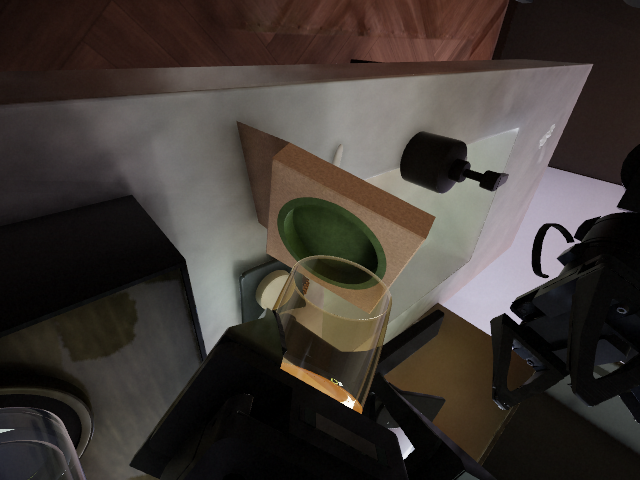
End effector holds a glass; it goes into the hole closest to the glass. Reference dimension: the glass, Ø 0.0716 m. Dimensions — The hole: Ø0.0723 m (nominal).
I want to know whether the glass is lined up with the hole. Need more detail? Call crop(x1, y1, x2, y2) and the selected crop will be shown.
crop(160, 120, 440, 400)
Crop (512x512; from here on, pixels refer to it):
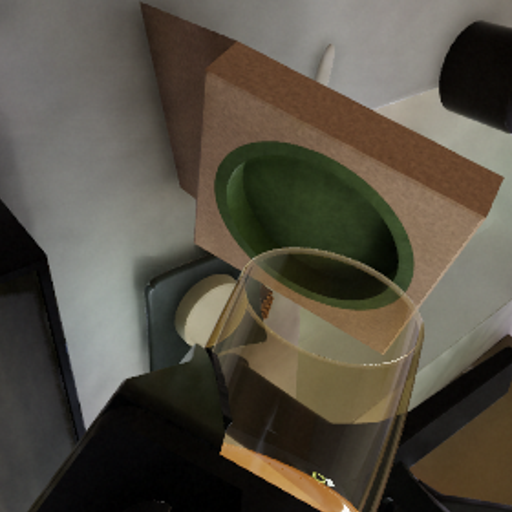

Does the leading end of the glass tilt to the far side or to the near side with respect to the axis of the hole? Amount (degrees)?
Far side, 3°

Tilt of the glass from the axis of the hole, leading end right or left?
Left

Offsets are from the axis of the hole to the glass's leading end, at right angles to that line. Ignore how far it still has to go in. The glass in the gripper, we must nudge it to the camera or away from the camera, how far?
To the camera, 13 mm.

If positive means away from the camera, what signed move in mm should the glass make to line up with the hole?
-13 mm
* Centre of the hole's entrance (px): x=307, y=233
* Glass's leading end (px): x=328, y=312
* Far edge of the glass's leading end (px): x=300, y=349
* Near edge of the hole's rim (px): x=338, y=176
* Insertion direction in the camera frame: [0.48, -0.65, 0.59]
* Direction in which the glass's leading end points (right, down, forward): [0.33, -0.70, 0.64]
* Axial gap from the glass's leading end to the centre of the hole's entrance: 16 mm
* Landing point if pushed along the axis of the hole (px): x=346, y=281
